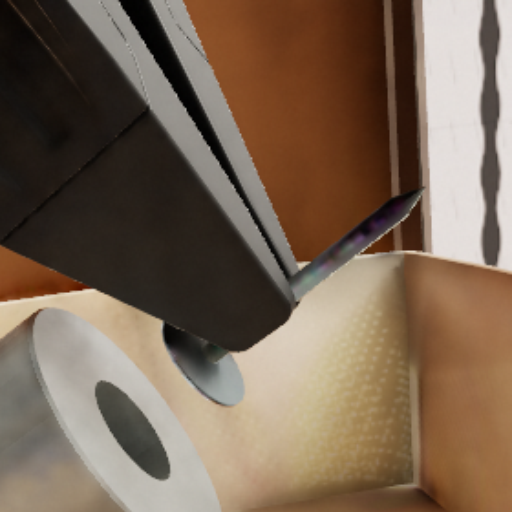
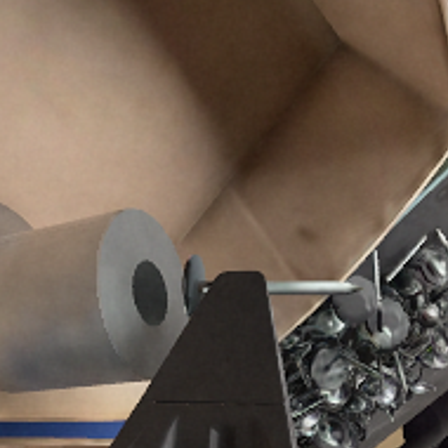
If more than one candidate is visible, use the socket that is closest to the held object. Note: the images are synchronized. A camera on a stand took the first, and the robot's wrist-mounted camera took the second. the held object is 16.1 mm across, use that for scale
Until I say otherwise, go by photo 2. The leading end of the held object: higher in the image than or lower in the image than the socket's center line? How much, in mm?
Lower, 0.1 mm
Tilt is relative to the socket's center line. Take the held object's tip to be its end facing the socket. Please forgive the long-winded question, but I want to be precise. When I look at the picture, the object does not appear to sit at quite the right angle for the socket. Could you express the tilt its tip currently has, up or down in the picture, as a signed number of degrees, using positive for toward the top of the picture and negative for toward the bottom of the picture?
+9°
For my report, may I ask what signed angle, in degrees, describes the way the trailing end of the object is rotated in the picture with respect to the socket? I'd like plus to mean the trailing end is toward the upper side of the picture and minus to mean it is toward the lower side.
-9°
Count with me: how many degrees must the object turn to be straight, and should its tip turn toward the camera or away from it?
8 degrees, away from the camera.
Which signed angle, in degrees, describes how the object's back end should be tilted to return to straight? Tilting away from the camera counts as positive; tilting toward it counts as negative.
-8°
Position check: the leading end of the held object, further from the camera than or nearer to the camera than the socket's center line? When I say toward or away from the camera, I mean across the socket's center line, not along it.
Nearer
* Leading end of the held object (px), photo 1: (196,364)
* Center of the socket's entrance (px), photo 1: (133,430)
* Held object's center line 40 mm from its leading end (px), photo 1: (421,186)
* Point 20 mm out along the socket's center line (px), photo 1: (244,350)
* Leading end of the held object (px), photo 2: (189,287)
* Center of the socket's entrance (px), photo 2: (151,293)
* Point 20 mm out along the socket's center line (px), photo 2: (223,281)
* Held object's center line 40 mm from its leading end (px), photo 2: (361,288)
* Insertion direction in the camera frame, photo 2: [-0.93, 0.13, 0.34]
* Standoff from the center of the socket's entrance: 12.5 mm
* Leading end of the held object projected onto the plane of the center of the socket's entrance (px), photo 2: (144,295)
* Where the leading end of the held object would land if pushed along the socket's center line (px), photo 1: (128,413)
